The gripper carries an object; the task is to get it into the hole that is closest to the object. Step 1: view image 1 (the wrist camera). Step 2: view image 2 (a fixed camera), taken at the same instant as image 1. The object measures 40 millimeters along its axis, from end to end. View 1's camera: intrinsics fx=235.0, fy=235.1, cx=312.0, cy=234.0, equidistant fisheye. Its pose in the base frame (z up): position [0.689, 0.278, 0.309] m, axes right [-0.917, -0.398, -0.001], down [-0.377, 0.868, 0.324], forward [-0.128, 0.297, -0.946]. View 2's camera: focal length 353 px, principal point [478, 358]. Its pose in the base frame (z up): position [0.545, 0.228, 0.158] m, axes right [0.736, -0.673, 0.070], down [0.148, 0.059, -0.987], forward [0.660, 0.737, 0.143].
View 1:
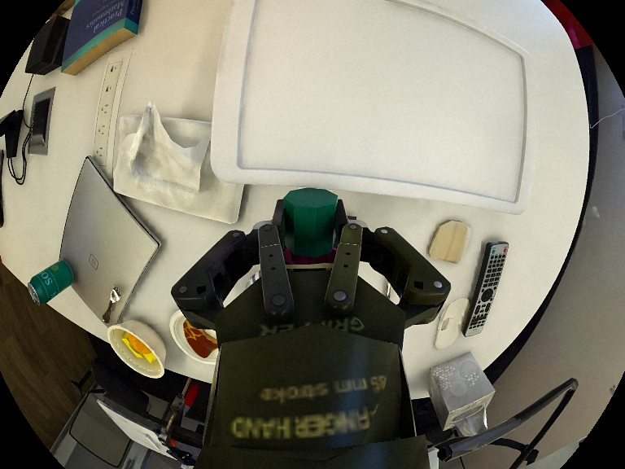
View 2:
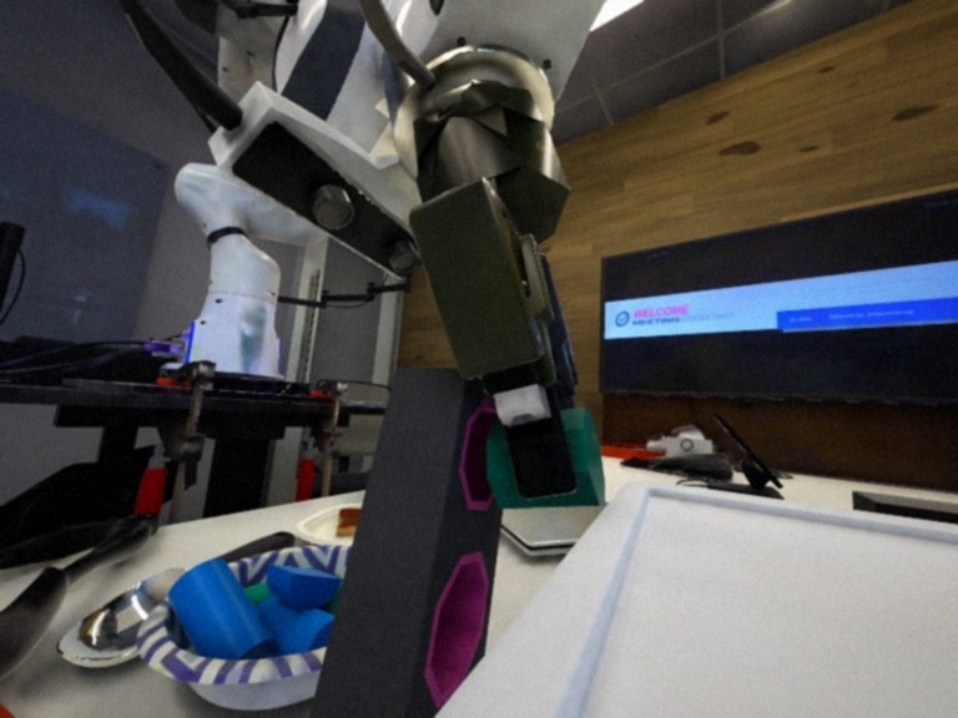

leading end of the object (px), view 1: [310, 243]
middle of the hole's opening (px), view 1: [312, 254]
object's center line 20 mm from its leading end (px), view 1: [310, 220]
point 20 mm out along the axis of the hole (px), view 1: [313, 230]
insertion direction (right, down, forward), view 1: [-0.02, 0.95, 0.32]
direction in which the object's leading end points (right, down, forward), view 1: [-0.02, 0.86, 0.51]
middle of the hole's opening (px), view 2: [486, 453]
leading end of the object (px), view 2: [503, 464]
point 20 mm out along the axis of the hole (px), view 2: [529, 458]
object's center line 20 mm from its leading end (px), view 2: [547, 460]
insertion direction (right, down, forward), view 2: [-0.90, 0.00, 0.43]
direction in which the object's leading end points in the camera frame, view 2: [-0.90, 0.20, 0.40]
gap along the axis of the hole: 7.8 mm
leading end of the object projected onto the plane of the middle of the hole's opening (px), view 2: [487, 461]
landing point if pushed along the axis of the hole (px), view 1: [310, 252]
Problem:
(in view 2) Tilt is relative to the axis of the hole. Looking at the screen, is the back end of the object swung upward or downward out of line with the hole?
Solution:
upward
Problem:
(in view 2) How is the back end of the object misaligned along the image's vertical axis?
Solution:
Tilted up
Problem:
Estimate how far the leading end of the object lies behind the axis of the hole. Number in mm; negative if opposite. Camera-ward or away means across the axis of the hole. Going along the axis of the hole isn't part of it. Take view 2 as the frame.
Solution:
2.6
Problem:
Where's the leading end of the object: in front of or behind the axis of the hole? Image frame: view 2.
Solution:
behind
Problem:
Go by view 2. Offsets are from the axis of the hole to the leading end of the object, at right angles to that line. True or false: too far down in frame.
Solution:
True
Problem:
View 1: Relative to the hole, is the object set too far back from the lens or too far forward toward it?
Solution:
Too far back from the lens, 3.9 mm.
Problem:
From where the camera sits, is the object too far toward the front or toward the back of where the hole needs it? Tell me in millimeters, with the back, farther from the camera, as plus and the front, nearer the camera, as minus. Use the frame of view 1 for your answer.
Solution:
+3.9 mm
